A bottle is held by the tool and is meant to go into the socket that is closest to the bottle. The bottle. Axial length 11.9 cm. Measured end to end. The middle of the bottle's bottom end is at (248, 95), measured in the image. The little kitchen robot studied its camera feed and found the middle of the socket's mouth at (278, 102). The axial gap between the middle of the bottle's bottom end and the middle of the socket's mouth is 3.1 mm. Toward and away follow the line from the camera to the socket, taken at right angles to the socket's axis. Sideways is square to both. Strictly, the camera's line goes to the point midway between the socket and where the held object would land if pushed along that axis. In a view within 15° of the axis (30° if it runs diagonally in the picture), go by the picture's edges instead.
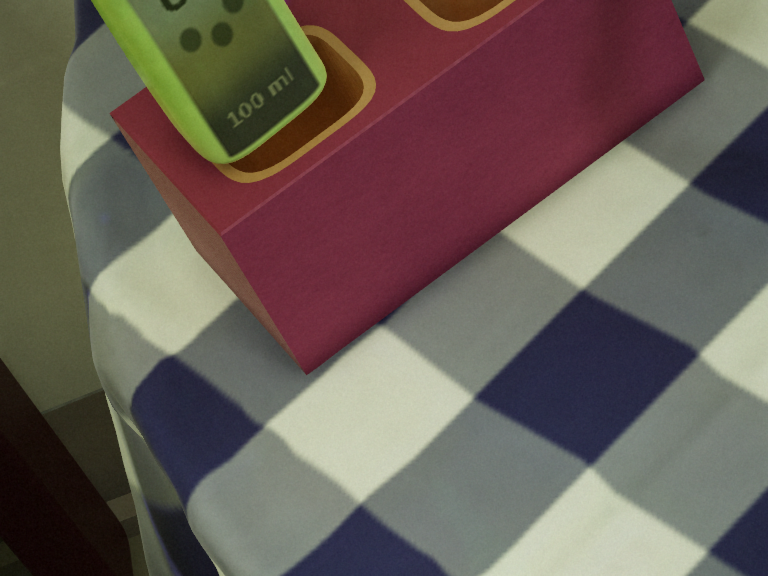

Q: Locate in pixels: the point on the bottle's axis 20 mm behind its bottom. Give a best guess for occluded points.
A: (215, 46)
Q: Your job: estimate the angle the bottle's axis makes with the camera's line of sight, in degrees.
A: 49°
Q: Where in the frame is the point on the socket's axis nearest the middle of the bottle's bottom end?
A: (273, 94)
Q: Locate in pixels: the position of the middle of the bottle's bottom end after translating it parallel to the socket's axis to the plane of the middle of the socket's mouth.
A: (253, 103)
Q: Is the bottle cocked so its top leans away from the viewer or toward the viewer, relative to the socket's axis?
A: toward
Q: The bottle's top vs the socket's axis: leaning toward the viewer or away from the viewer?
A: toward
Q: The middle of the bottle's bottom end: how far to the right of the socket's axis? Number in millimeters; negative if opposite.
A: -5.9
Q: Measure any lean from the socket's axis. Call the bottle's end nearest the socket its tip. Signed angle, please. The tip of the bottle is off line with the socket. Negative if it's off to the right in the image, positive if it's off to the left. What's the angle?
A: -3°
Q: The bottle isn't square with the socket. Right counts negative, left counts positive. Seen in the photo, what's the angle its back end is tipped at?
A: 3°
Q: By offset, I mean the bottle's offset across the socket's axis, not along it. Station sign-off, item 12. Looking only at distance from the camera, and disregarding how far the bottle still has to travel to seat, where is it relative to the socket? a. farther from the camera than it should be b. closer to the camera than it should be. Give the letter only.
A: a
